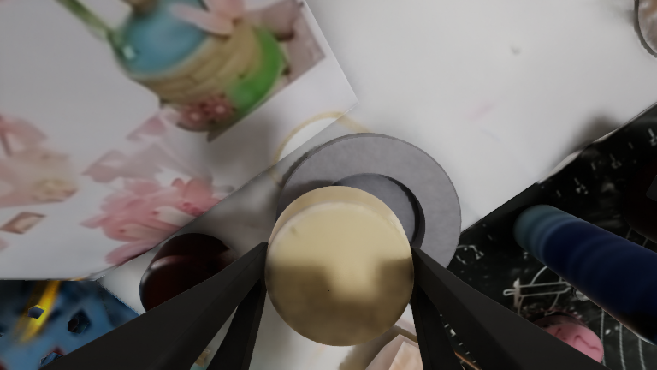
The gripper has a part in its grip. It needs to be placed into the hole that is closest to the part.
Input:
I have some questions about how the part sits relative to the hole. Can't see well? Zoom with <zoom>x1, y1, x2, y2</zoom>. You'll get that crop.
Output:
<zoom>180, 50, 500, 370</zoom>
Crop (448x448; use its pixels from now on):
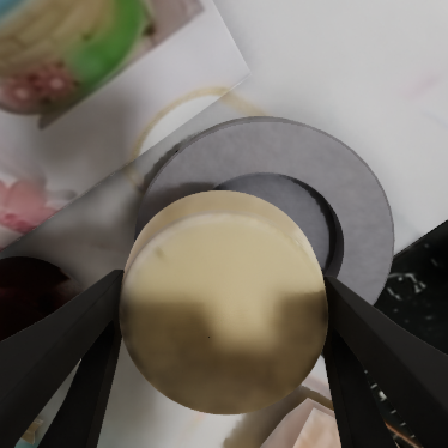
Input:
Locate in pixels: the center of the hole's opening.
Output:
(262, 250)
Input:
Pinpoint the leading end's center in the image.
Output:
(222, 286)
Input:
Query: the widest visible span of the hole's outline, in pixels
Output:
161 px
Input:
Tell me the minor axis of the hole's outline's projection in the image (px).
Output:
148 px
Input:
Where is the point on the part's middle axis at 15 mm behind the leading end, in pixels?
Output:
(221, 301)
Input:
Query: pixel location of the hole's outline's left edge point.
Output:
(183, 258)
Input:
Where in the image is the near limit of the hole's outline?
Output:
(254, 171)
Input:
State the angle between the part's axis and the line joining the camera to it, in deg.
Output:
17°
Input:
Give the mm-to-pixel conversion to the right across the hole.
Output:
2.4
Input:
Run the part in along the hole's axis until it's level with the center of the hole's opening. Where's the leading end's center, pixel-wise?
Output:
(222, 247)
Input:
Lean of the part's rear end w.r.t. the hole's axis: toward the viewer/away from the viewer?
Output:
Toward
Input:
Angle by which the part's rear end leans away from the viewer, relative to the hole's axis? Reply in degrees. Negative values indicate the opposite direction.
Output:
-10
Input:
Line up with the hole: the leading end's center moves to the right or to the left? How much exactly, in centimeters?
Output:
Right, 1.66 cm
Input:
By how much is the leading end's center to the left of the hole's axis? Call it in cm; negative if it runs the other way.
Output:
1.66
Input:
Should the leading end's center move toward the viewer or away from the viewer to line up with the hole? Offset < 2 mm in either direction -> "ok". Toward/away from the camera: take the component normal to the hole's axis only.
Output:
Away
